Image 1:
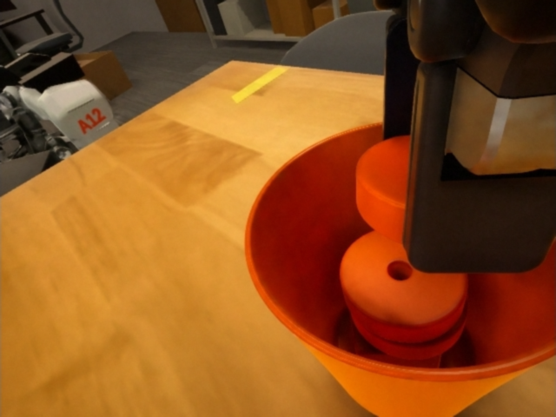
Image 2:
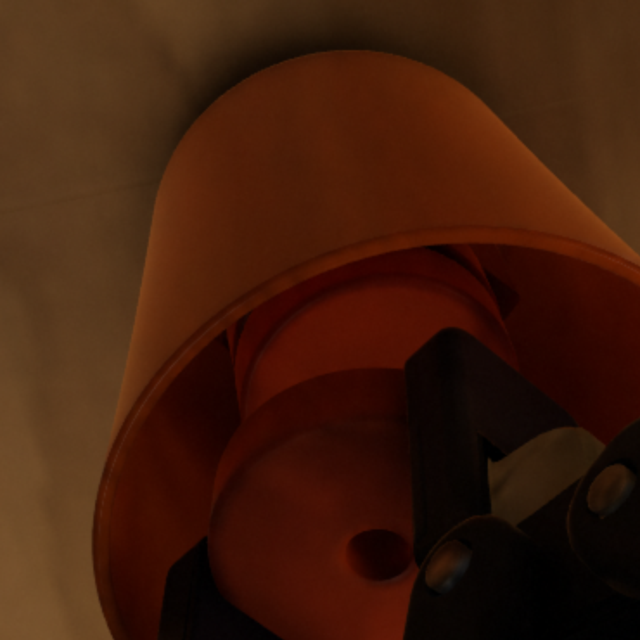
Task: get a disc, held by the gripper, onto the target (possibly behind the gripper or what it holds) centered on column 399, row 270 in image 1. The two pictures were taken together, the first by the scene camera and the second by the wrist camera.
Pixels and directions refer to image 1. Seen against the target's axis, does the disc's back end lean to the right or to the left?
Right

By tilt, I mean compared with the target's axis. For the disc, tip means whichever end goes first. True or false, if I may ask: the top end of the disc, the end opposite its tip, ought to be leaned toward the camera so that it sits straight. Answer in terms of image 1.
True
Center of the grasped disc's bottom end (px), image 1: (435, 201)
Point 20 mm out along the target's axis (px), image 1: (399, 227)
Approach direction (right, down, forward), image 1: [0.26, 0.70, 0.66]
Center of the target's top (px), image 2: (383, 402)
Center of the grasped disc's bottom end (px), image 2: (378, 498)
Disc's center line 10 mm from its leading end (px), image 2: (377, 555)
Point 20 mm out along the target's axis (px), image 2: (409, 491)
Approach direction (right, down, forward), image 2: [-0.17, -0.48, 0.86]
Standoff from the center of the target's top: 29.6 mm
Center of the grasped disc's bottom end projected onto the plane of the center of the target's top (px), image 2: (342, 364)
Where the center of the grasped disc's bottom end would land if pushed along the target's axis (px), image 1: (428, 271)

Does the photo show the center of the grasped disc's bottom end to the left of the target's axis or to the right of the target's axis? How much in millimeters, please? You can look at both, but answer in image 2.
3.7 mm left

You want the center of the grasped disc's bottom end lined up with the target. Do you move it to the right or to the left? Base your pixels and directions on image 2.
Right
